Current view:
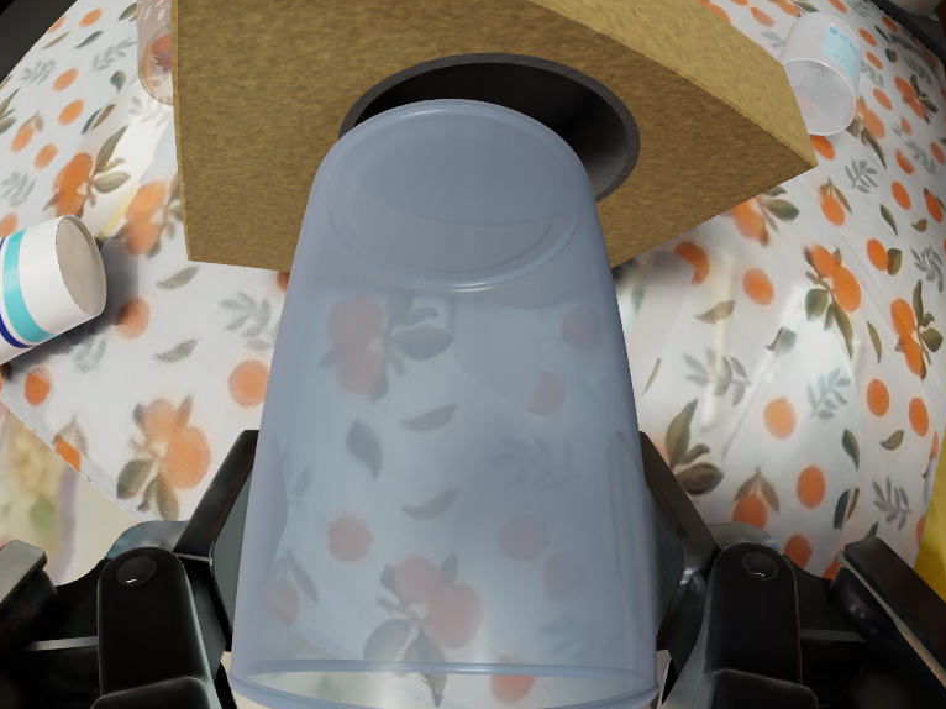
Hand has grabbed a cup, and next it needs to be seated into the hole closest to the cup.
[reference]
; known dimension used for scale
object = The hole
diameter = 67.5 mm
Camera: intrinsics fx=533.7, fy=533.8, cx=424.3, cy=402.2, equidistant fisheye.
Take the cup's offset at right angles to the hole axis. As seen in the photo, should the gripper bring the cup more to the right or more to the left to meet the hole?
It should bring it more to the right.
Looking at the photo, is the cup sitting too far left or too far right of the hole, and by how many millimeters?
Too far left, 8.8 mm
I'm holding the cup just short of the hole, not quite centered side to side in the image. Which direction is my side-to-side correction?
Rightward.
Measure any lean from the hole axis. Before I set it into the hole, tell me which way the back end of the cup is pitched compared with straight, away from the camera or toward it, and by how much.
Toward the camera by 15°
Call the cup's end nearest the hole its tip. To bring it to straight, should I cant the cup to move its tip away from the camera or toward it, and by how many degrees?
Tip toward the camera, 15°
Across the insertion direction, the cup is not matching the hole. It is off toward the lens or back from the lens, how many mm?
Toward the lens, 3.1 mm.
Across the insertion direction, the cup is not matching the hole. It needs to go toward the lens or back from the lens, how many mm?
Back from the lens, 3.1 mm.
